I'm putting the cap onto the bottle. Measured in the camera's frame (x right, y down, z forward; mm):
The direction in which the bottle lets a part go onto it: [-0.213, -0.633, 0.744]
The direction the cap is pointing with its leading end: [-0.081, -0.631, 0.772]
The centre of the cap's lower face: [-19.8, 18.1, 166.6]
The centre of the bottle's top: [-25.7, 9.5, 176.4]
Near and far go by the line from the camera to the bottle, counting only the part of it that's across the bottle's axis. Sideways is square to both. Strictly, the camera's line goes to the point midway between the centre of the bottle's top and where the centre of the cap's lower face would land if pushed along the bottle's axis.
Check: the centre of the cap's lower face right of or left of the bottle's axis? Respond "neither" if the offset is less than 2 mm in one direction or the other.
Right

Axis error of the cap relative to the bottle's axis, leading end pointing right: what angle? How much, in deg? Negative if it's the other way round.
8

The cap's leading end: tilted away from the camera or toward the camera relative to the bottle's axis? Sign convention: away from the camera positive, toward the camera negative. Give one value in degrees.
1
